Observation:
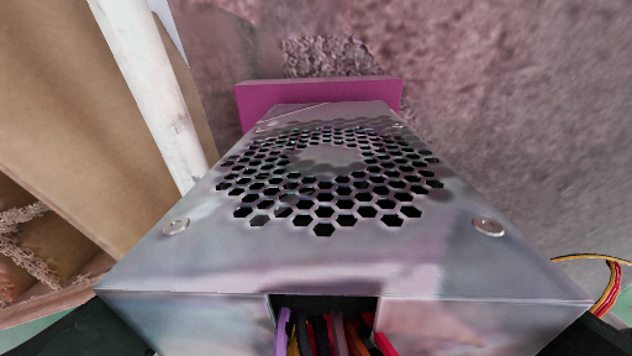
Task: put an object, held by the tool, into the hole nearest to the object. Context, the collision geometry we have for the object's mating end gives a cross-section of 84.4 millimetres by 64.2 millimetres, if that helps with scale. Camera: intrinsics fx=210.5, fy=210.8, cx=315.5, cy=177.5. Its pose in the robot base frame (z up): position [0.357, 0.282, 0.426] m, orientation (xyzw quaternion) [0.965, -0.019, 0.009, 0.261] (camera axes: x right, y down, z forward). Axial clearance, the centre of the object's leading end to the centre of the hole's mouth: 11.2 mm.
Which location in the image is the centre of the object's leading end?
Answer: (328, 141)
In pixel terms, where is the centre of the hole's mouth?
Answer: (328, 139)
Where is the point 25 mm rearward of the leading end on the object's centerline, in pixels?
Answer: (328, 153)
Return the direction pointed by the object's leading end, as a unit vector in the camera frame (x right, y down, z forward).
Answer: [0.05, -0.52, 0.85]
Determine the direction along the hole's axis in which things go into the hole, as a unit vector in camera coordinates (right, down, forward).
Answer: [-0.03, -0.50, 0.86]
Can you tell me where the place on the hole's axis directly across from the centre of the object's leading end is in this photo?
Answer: (329, 144)
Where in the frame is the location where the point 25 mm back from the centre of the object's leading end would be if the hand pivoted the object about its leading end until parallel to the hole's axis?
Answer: (331, 153)
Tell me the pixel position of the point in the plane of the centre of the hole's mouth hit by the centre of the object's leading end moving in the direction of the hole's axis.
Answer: (327, 136)
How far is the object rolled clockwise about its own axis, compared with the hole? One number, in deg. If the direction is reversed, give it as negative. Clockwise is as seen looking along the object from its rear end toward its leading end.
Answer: -1
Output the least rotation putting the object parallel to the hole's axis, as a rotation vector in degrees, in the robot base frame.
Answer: [-1, 5, 0]
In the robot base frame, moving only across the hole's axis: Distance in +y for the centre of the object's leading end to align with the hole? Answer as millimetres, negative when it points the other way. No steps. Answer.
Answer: -2.6
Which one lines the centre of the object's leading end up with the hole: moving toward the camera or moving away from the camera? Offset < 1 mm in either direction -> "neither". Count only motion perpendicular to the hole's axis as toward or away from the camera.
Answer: Away
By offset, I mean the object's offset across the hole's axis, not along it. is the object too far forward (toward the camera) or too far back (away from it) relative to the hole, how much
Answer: too far forward, 2.7 mm
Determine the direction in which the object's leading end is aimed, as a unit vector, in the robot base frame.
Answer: [0.08, 0.01, -1.00]
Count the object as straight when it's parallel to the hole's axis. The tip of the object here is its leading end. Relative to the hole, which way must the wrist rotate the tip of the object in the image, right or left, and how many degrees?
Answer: Left, 5 degrees
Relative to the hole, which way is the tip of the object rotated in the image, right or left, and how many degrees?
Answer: Right, 5 degrees
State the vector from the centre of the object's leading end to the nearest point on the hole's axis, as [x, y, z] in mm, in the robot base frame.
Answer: [0.5, -2.6, 0.0]
